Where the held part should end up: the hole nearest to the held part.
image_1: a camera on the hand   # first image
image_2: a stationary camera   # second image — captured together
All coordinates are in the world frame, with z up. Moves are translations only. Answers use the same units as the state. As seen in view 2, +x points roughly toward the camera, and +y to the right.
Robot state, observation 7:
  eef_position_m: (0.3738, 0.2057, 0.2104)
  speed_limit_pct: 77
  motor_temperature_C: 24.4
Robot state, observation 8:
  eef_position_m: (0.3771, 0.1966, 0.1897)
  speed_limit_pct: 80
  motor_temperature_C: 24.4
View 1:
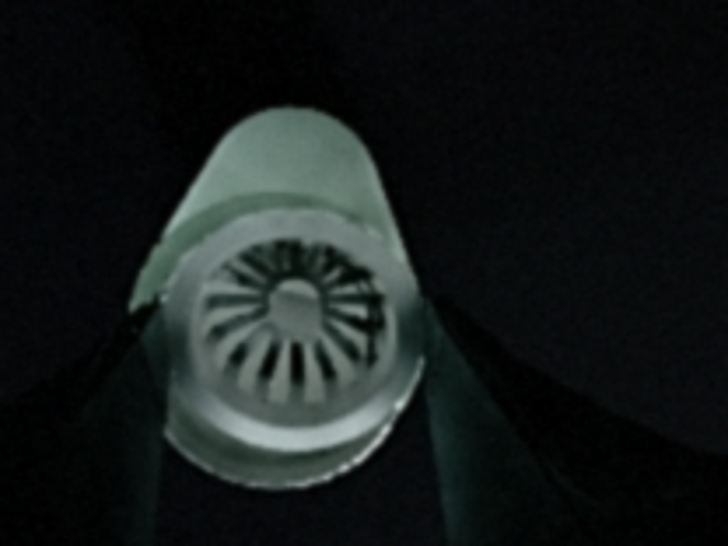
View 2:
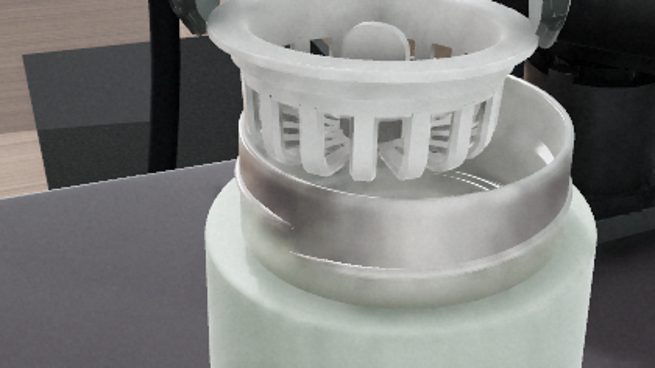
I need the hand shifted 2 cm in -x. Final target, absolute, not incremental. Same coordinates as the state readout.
(0.3571, 0.1966, 0.1897)
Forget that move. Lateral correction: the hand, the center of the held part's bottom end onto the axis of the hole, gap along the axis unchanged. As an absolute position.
(0.3620, 0.2018, 0.1897)
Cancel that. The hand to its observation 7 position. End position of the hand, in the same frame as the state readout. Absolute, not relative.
(0.3738, 0.2057, 0.2104)
